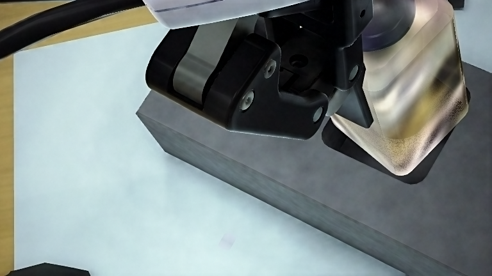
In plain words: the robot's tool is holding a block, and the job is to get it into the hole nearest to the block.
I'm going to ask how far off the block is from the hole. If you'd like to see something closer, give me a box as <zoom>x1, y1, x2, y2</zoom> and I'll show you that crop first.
<zoom>242, 0, 492, 250</zoom>
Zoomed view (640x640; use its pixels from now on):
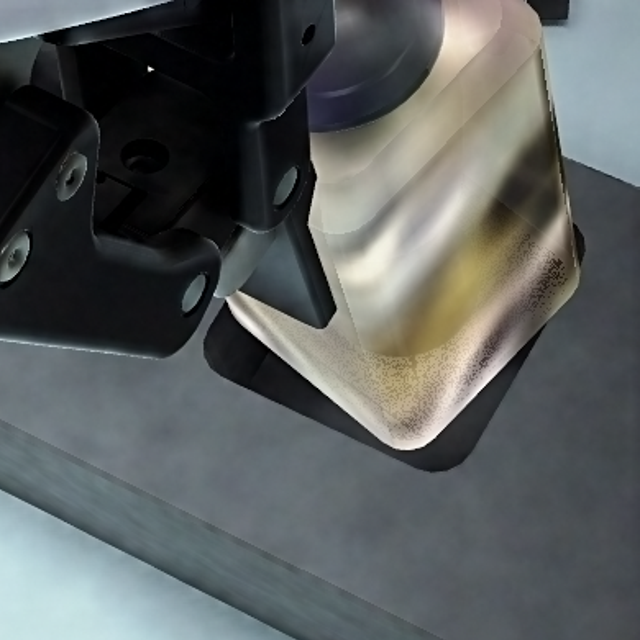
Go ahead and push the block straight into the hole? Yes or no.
No. Twist the block 13.9° counterclockwise, as seen from its back end. Then push it straight in.
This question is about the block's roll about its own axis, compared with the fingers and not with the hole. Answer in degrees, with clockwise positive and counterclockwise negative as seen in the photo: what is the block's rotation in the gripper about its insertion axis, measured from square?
+11.8°
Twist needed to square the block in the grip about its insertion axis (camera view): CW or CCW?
CCW
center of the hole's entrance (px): (392, 297)
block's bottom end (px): (403, 290)
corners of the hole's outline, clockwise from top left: (336, 120), (600, 232), (452, 485), (188, 361)
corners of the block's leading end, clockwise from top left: (396, 122), (595, 274), (410, 466), (216, 305)
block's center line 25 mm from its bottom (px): (381, 215)
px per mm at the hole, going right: 7.0
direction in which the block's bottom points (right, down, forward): [0.23, 0.39, 0.89]
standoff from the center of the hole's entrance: 0.2 cm
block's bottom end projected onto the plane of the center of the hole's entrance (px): (405, 296)
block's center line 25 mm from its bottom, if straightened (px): (378, 211)
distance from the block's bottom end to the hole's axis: 0.2 cm
